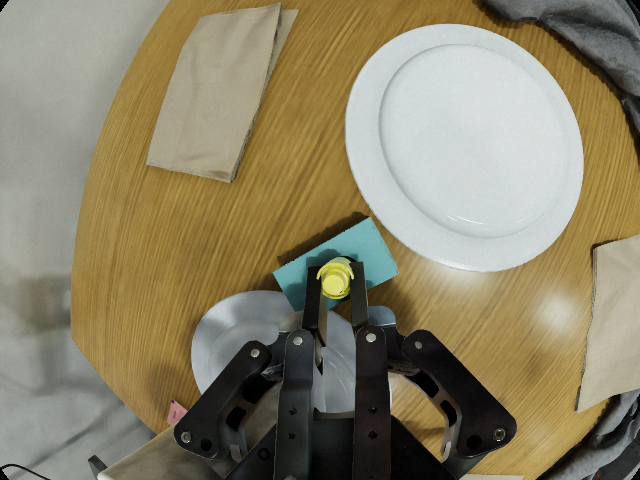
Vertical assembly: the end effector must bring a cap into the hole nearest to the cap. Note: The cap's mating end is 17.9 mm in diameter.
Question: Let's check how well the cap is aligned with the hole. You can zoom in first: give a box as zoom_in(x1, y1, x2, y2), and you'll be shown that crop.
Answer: zoom_in(310, 220, 410, 320)
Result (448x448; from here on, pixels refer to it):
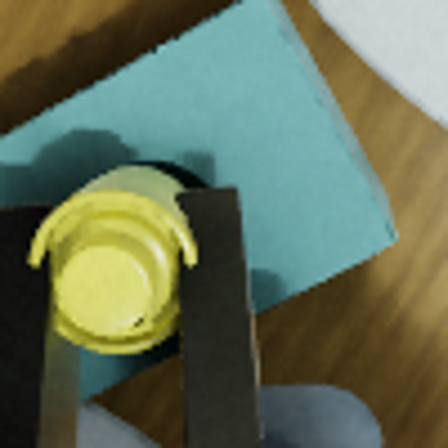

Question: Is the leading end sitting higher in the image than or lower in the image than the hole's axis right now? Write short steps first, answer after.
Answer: Leading end at (136, 225), hole at (153, 233)
Gap along the axis ≈ 2.8 mm
Pushed straight in, it lands at (140, 221)
Its miss has a component of 11.8 px toward the top of the picture
Scale that way ≈ 7.76 px/mm
Offset = 11.8 / 7.76 = 1.5 mm
Answer: higher

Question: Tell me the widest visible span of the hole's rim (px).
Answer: 148

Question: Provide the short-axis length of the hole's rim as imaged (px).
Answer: 143

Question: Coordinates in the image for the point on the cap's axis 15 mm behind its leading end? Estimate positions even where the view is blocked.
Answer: (120, 258)

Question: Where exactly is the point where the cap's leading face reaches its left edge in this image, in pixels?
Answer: (75, 223)

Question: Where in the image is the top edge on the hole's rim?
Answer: (154, 160)

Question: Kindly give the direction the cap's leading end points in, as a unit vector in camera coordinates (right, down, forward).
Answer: [0.20, -0.14, 0.97]

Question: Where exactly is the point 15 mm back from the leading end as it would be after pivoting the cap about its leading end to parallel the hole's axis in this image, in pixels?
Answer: (115, 252)
